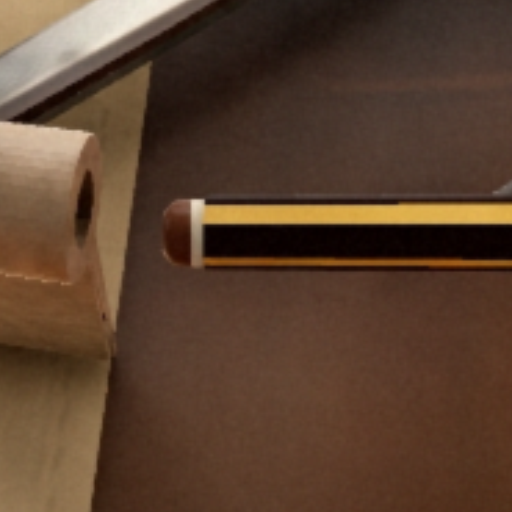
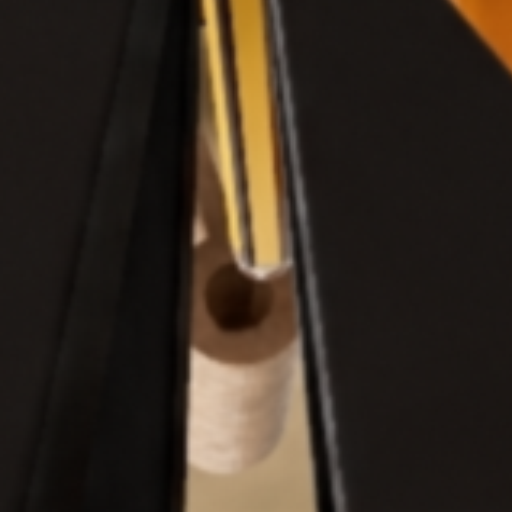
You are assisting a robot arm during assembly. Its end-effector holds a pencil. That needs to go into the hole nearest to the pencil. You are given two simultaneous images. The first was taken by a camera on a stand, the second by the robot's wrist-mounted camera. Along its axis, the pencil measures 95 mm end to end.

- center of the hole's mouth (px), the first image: (84, 209)
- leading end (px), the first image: (163, 233)
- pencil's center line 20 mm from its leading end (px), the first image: (372, 233)
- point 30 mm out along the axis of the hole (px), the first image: (385, 249)
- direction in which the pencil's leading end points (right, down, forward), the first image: [-0.99, -0.01, 0.16]
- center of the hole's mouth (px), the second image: (239, 295)
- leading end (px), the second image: (264, 255)
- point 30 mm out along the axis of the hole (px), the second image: (259, 132)
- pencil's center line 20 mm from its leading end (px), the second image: (256, 156)
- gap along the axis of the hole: 8.6 mm
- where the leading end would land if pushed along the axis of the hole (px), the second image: (258, 298)
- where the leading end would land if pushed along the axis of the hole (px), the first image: (79, 221)
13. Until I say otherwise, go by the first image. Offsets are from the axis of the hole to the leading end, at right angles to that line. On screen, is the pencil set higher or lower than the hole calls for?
lower
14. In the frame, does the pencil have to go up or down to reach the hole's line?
It has to go up in the frame.
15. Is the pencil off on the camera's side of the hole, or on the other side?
the camera's side
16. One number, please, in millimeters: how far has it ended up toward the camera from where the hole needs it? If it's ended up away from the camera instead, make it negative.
+1.8 mm
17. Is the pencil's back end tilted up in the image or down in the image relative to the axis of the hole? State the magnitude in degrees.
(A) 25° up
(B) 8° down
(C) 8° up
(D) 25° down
C
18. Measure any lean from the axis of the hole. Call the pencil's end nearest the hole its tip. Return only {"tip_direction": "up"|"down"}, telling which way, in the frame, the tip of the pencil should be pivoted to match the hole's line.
{"tip_direction": "up"}
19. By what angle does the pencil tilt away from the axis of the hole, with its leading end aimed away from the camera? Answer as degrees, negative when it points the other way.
-2
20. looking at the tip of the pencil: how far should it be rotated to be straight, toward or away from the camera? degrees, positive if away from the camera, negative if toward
+2°
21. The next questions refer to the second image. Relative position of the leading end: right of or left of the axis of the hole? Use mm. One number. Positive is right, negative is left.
2.2
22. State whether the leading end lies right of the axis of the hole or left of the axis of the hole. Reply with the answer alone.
right
